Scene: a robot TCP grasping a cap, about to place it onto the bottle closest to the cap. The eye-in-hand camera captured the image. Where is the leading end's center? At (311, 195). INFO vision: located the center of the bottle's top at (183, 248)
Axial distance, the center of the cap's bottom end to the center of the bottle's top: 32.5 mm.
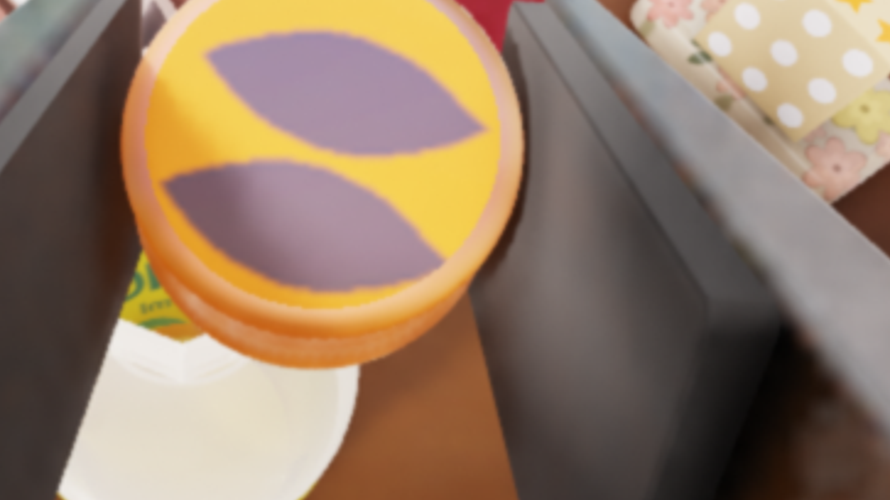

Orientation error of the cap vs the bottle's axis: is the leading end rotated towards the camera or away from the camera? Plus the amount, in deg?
10 deg away
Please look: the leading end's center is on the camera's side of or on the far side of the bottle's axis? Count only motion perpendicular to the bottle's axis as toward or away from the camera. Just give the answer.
camera's side
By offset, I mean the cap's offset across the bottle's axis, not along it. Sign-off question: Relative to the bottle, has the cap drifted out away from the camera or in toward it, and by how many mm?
In toward the camera, 4.1 mm
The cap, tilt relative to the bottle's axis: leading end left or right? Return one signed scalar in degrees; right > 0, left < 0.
4
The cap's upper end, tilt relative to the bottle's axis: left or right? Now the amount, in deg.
4 deg left
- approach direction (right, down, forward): [-0.06, 0.33, 0.94]
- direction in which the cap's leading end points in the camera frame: [0.03, 0.17, 0.98]
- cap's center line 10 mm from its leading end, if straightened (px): (326, 150)
